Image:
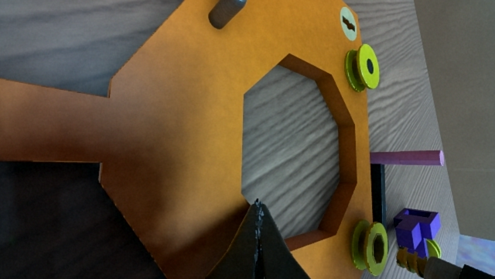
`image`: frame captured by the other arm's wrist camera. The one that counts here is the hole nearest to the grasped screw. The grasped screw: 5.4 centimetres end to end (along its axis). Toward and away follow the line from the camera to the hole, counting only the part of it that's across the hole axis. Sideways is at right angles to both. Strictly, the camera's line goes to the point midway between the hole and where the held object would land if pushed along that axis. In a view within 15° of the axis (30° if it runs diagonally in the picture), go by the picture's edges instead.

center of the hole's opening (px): (379, 248)
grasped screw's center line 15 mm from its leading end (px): (429, 269)
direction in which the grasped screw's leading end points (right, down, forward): [-0.54, -0.08, 0.84]
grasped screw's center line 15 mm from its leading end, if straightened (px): (430, 264)
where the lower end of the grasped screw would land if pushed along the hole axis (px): (376, 248)
